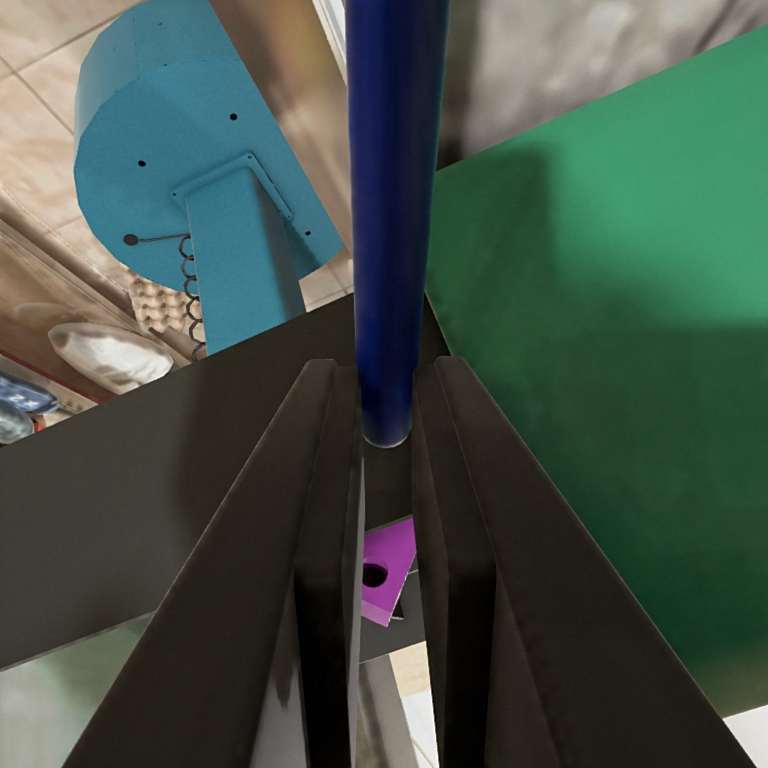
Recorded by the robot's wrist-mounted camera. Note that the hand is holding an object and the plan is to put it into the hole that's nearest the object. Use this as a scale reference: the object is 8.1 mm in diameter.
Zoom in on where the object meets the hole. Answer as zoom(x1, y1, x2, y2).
zoom(240, 270, 660, 690)
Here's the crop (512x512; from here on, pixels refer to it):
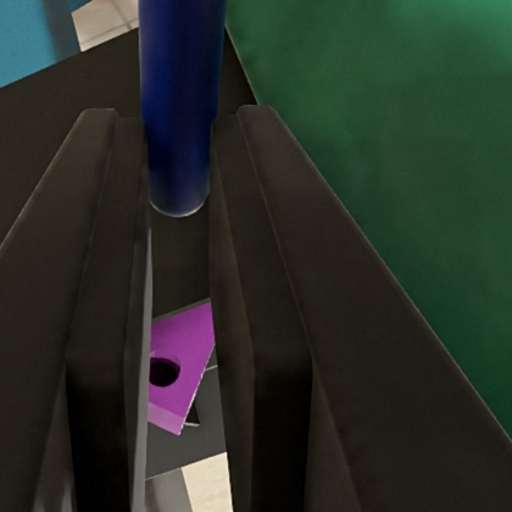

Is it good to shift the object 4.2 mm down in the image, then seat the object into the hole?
Not yet. That move goes the wrong way. Tilt the object's tail end 10 degrees down in the image, pivoting on its leading end. Move the object 4.2 mm up in the image. Then slide it straight in.

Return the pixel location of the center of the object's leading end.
(176, 197)

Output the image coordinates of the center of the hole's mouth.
(162, 367)

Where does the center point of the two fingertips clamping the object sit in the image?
(179, 205)

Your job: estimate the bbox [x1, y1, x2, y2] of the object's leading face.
[146, 174, 206, 222]

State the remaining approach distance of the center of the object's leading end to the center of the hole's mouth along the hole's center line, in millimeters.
Hard to tell from nearly end-on: roughly 103 to 124 mm. A look from the side would help.

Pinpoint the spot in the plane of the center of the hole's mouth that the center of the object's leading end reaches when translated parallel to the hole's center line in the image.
(160, 383)

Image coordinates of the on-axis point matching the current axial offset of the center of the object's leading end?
(180, 169)
